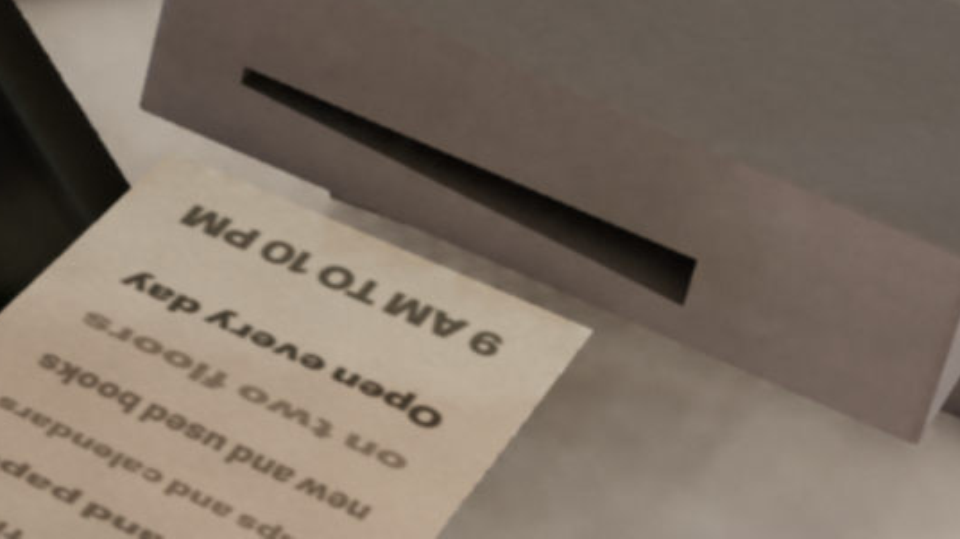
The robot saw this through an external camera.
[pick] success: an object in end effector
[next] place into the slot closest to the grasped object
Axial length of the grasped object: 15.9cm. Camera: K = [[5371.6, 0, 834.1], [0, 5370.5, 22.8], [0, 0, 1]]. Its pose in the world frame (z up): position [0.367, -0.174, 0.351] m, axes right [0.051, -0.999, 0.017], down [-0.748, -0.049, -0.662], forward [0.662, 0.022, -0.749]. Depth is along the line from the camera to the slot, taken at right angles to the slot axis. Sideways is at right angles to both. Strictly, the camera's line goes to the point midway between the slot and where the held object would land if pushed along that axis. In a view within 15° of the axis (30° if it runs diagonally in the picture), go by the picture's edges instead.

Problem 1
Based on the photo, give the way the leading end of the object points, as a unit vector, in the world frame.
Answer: [0.88, -0.26, -0.41]

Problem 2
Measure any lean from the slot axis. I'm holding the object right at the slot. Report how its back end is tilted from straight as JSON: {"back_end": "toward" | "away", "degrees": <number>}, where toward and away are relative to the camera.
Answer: {"back_end": "toward", "degrees": 5}

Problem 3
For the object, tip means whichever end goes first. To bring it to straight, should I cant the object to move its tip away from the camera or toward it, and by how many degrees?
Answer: Tip toward the camera, 5°

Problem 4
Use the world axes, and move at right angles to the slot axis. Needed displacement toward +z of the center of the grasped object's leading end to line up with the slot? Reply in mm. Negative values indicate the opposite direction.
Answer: 1.9

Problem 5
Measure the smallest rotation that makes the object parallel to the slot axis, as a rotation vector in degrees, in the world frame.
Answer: [-2, -5, -1]

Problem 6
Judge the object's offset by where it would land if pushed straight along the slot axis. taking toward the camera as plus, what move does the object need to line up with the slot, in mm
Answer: +3.6 mm

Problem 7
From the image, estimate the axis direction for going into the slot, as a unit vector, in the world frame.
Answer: [0.90, -0.29, -0.33]
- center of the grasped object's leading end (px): [379, 241]
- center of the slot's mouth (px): [467, 170]
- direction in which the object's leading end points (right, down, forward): [0.30, -0.37, 0.88]

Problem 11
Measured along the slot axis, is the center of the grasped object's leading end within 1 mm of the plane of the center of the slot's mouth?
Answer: no
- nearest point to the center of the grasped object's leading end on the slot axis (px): [413, 235]
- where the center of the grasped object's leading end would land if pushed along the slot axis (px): [434, 176]
